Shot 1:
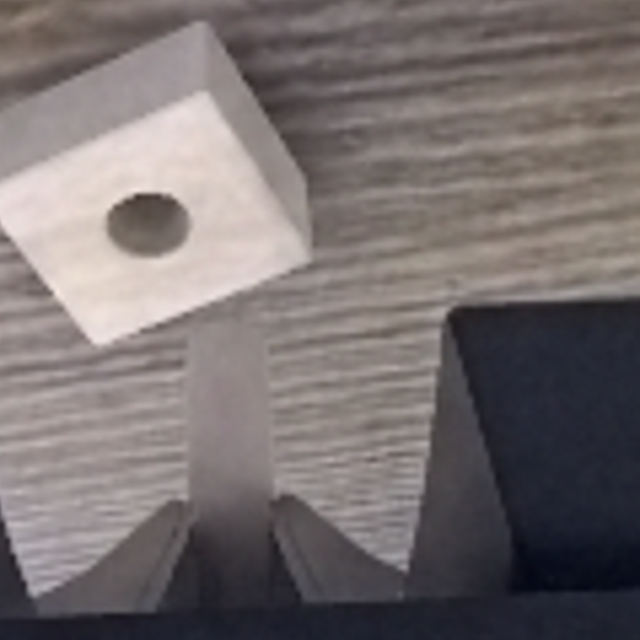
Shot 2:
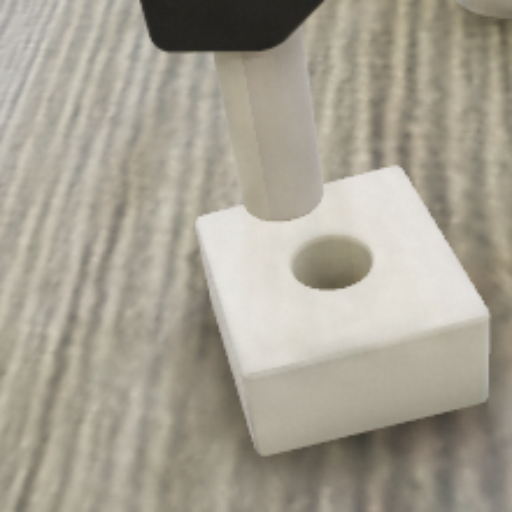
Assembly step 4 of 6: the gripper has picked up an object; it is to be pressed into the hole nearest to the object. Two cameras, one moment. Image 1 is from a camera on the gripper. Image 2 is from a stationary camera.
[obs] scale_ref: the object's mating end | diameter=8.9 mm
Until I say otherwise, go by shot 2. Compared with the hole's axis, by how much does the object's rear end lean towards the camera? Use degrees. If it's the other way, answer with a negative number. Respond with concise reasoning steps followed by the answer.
If it were straight, the object would be seen about 51° from end-on
It's seen about 53° from end-on
Its rear end leans 53 - 51 = 2° away from the camera, so its leading end points towards the camera
So: -2
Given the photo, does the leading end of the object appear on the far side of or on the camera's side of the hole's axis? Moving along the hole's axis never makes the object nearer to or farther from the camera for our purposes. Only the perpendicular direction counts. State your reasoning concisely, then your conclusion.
Shot 2: leading end at [283, 199], hole at [331, 259]
Shot 1: leading end at [226, 343], hole at [148, 227]
Let g be the gap along the axis, d the offset away from shot 2's camera, and s the offset to the right in shot 2
s ≈ -4.5 mm
In shot 2 it looks 7.1 mm out along the axis: 0.74 g + 0.67 d + 0.01 s = 7.1
In shot 1 it looks 8.6 mm across the axis (right is positive): -0.95 d - 0.3 s = 8.6
Solving: g = 16.6 mm, d = -7.6 mm
So: camera's side
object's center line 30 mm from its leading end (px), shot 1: [231, 587]
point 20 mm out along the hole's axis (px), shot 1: [147, 355]
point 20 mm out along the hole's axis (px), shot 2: [316, 126]
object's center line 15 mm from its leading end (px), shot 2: [265, 81]
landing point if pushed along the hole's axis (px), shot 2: [298, 306]
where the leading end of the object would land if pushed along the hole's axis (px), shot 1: [221, 240]
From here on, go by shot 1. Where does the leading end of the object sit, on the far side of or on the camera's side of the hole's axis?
far side
